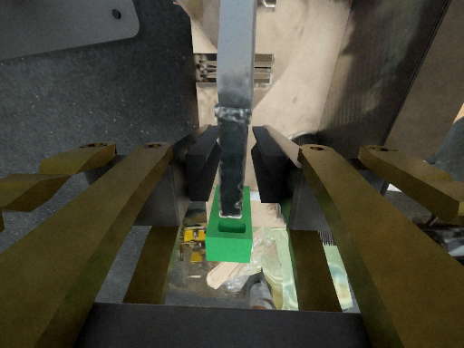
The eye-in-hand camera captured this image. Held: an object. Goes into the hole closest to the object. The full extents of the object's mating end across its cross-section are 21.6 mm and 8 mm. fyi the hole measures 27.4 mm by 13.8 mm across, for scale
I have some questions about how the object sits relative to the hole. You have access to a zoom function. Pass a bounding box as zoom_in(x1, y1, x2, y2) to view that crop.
zoom_in(160, 160, 280, 280)
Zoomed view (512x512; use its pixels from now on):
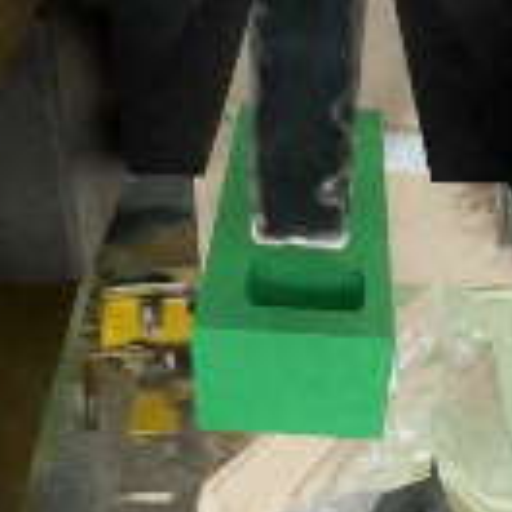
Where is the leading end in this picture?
(299, 239)
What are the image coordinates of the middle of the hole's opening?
(305, 285)
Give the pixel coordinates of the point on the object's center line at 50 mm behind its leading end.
(304, 50)
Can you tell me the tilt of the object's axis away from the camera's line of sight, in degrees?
44°
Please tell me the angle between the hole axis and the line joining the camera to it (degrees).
43°
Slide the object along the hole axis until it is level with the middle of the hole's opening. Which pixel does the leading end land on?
(298, 273)
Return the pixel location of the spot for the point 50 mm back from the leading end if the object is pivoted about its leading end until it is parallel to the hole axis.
(307, 47)
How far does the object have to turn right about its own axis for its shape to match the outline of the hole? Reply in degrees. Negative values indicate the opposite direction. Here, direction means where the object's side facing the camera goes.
2
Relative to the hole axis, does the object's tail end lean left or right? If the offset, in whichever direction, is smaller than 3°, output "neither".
neither
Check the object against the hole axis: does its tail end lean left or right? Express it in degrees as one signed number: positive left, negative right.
1
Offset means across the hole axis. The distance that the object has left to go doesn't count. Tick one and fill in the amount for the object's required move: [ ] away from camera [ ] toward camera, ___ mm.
Toward camera, 3.4 mm
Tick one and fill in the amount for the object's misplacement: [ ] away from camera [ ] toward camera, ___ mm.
Away from camera, 3.4 mm
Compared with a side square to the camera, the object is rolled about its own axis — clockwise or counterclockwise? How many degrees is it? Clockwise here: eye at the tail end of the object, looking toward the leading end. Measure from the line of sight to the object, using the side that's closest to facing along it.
clockwise, 4°
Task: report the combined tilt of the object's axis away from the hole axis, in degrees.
2°
